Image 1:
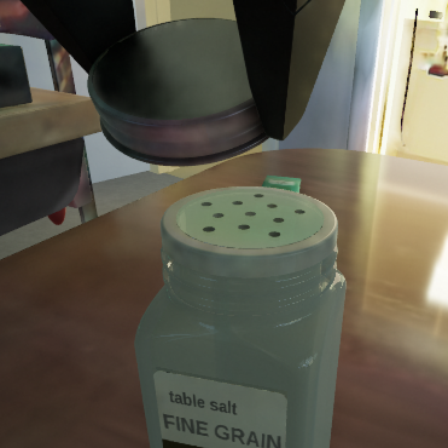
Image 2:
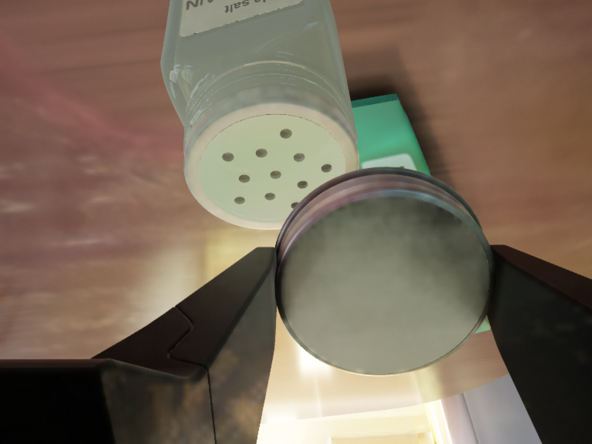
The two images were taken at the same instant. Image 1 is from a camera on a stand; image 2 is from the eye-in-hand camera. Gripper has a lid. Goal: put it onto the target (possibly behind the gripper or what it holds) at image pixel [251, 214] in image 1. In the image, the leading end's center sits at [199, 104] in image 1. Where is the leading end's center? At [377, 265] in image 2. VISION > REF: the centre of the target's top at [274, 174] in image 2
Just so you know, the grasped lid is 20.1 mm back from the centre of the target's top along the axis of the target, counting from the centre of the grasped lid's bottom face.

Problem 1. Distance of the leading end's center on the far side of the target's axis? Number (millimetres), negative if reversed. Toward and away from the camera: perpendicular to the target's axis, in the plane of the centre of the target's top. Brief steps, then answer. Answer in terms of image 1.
Image 1: leading end at [199, 104], target at [251, 214]
Image 2: leading end at [377, 265], target at [274, 174]
Let g be the gap along the axis, d the offset away from image 1's camera, and s the offset to the right in image 1
s ≈ -10.9 mm
In image 1 it looks 26.1 mm out along the axis: 0.92 g + 0.4 d + 0.02 s = 26.1
In image 2 it looks 20.4 mm across the axis (right is positive): 0.57 d - 0.82 s = 20.4
Solving: g = 19.9 mm, d = 20.1 mm
Answer: 20.1
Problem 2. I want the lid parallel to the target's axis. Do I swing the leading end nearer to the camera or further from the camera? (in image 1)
nearer
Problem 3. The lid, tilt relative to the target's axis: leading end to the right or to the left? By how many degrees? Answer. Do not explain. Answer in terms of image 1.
right, 9°
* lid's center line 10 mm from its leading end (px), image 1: [189, 65]
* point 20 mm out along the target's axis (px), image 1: [251, 125]
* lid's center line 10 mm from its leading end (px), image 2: [383, 290]
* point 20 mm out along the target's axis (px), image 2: [280, 244]
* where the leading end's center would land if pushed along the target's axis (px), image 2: [361, 197]
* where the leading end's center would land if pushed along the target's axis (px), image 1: [203, 184]
